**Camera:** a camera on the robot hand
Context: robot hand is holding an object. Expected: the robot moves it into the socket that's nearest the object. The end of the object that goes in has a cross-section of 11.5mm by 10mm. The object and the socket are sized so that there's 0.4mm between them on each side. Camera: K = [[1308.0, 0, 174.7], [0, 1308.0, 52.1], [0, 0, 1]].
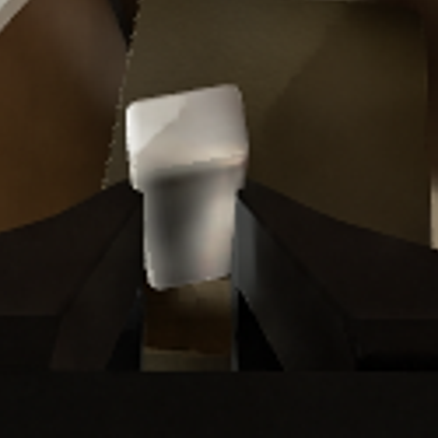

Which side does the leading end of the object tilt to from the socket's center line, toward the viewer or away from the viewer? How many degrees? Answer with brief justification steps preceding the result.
If it were straight, the object would be seen about 37° from end-on
It's seen about 30° from end-on
Its back end leans 37 - 30 = 7° toward the viewer, so its leading end points away from the viewer
Answer: away, 7 deg

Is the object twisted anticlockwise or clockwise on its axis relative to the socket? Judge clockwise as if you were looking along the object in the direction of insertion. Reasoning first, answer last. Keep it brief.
Across its leading end, its midline runs from x=145, y=258 to x=222, y=251
Matched to the socket, that would run from x=145, y=251 to x=222, y=258
So it's rolled about 12° anticlockwise
Answer: anticlockwise

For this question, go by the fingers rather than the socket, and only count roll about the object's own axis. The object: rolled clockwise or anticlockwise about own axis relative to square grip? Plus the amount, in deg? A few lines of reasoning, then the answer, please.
Across its leading end, its midline runs from x=145, y=258 to x=222, y=251
Square in the fingers, that would run from x=145, y=255 to x=222, y=255
So it's rolled about 6° anticlockwise
Answer: anticlockwise, 6 deg

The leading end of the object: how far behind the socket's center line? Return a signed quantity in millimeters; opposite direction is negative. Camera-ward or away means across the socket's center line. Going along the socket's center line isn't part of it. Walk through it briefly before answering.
Leading end at x=183, y=255, socket at x=183, y=312
Gap along the axis ≈ 7.2 mm
Pushed straight in, it lands at x=184, y=290
Its miss has a component of 22.6 px away from the viewer
Scale that way ≈ 6.85 px/mm
Offset = 22.6 / 6.85 = 3.3 mm
Answer: 3.3

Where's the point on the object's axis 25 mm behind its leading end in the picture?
x=182, y=134

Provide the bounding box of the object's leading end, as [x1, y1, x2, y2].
[144, 219, 223, 293]

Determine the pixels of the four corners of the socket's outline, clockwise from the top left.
x=139, y=272, x=237, y=280, x=230, y=355, x=127, y=346

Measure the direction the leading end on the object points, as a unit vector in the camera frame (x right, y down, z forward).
[0.01, 0.62, 0.78]

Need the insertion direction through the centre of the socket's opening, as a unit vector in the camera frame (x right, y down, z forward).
[0.02, 0.71, 0.70]
